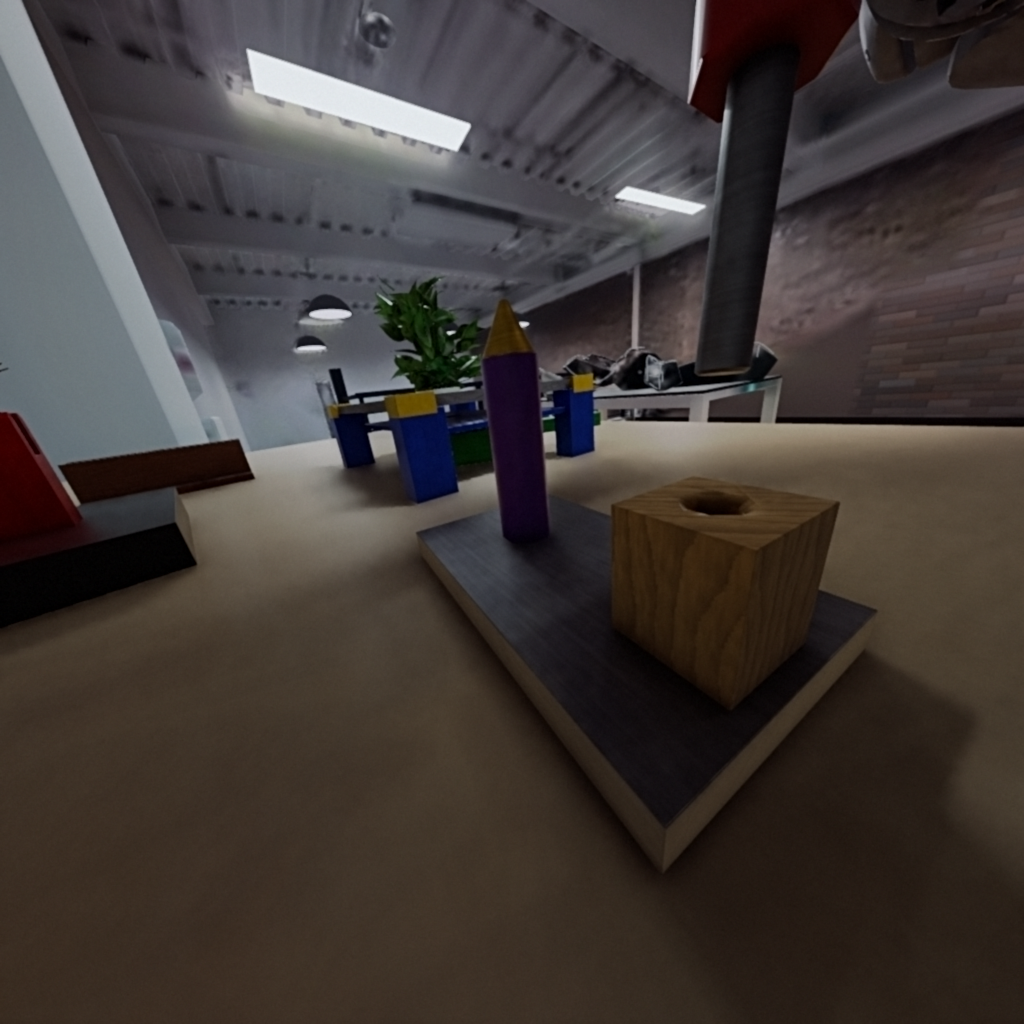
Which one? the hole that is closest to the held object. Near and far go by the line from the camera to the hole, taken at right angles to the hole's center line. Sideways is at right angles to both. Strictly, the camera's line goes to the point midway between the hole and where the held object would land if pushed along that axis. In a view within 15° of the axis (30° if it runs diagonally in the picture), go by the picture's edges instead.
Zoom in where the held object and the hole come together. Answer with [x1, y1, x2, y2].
[450, 100, 960, 610]
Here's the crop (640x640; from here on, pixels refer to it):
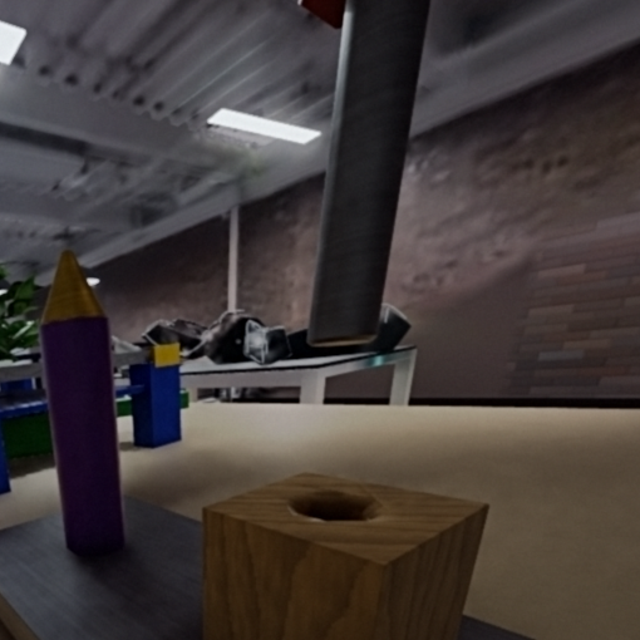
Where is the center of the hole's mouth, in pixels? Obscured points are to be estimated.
(333, 505)
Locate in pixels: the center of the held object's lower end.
(339, 343)
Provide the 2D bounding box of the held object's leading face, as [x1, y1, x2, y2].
[306, 340, 376, 346]
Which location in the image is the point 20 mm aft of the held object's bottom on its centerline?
(362, 176)
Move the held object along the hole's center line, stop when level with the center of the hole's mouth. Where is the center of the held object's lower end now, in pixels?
(322, 509)
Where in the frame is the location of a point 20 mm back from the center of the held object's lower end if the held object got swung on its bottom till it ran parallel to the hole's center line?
(357, 173)
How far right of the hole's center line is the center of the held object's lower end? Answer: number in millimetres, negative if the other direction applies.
-1
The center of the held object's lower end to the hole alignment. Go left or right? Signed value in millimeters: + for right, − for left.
1
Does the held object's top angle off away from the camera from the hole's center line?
yes
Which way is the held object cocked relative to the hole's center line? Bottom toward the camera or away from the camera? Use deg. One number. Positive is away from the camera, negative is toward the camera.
-5
